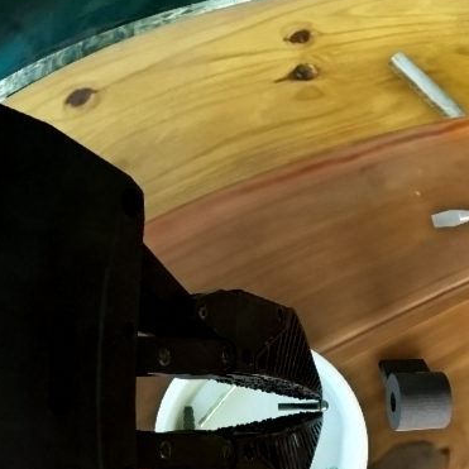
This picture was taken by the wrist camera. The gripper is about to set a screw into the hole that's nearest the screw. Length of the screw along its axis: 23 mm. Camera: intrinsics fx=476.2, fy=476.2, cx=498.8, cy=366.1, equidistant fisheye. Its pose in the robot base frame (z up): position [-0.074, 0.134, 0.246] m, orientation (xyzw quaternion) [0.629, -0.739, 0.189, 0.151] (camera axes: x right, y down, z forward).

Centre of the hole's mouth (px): [393, 402]
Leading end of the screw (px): [328, 405]
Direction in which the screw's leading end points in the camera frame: [0.97, -0.03, 0.26]
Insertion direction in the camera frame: [0.89, -0.02, 0.46]
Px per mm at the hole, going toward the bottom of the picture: 2.1
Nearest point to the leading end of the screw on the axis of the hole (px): [326, 405]
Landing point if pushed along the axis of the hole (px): [397, 402]

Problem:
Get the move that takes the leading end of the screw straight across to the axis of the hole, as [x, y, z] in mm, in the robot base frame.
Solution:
[0.1, 0.0, -8.5]

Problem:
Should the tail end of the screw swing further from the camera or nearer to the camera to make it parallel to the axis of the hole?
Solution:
Nearer

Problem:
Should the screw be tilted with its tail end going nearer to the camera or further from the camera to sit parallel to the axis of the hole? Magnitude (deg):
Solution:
13° nearer

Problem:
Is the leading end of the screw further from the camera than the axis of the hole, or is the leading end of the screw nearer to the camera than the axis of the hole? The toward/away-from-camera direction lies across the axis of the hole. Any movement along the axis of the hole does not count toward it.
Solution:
Nearer

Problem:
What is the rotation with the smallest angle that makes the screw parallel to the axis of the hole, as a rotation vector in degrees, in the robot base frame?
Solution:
[13, -1, 1]

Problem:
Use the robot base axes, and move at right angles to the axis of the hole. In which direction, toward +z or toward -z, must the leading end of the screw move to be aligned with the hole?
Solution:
-z

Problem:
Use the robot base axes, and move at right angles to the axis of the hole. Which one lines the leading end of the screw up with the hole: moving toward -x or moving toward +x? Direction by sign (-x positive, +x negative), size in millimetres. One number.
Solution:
-0.1
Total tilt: 13°
